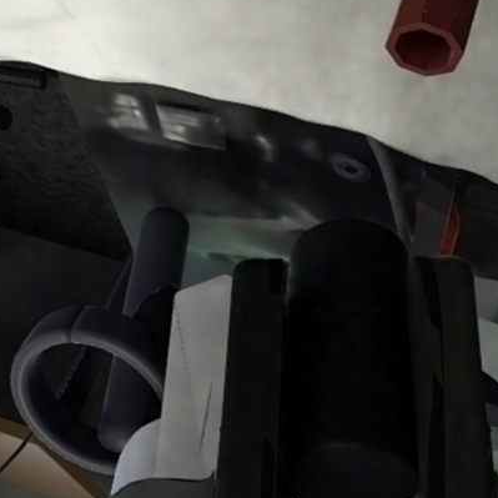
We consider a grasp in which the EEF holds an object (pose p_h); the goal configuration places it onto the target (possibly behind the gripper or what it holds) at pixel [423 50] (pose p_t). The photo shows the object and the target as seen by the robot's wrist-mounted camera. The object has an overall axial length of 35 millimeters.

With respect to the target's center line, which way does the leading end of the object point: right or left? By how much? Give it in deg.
13° left
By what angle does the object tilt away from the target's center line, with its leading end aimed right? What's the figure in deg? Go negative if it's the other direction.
-13
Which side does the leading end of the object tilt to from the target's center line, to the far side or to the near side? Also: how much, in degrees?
18° to the far side
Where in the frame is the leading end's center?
(348, 259)
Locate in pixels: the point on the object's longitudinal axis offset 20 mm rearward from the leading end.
(348, 375)
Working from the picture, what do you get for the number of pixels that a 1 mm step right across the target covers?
6.3
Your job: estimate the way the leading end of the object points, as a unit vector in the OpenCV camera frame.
[0.08, -0.69, 0.72]
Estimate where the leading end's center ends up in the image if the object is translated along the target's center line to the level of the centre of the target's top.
(412, 57)
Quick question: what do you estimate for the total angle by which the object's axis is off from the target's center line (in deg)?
22
